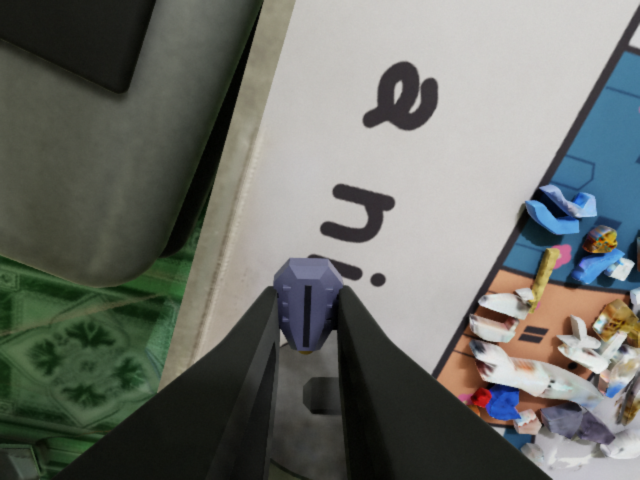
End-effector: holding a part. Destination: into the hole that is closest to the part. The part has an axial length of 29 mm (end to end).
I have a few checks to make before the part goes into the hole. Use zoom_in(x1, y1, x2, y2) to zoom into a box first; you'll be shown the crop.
zoom_in(180, 190, 400, 410)
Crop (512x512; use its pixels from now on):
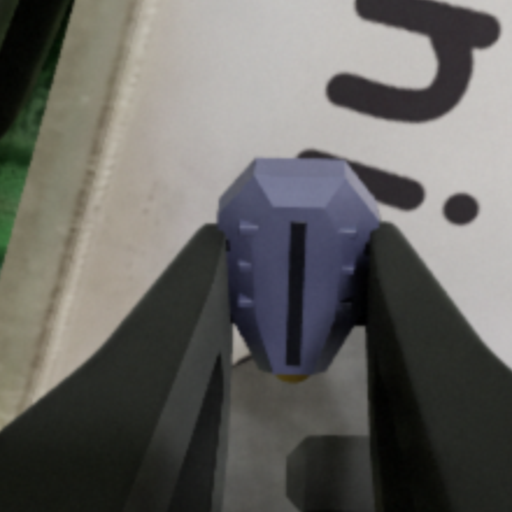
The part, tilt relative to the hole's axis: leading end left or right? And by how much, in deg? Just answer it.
0°
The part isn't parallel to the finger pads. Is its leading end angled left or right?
left
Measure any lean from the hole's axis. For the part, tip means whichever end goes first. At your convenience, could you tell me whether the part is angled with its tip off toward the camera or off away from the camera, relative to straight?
Away
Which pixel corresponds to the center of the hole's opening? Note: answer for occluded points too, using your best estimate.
x=371, y=477
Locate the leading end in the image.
x=292, y=369
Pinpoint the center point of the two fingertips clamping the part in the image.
x=299, y=261
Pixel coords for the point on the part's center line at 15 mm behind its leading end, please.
x=296, y=269
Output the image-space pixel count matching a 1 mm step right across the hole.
7.7
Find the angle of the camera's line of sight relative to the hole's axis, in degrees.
46
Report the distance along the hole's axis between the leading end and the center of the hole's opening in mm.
17.1 mm
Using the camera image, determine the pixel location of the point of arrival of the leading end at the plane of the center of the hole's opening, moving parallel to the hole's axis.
x=288, y=476
